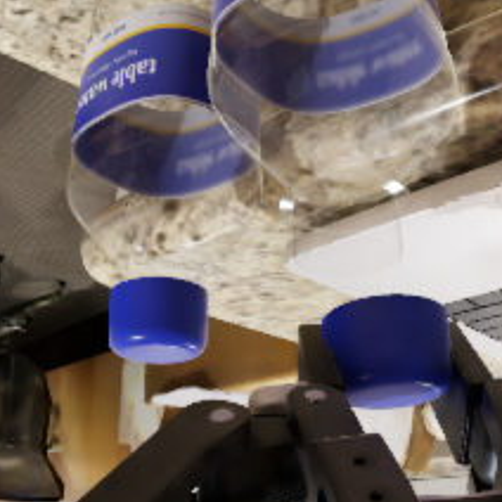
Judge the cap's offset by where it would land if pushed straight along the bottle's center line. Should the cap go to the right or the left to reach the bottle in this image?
The left
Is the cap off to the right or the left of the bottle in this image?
The right
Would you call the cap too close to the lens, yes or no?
No
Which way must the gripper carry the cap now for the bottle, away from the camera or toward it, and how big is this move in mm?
Toward the camera, 13.5 mm.
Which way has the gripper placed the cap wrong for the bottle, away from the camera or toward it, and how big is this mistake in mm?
Away from the camera, 13.5 mm.
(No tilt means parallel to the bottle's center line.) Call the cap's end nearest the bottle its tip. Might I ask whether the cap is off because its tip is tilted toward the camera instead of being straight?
No
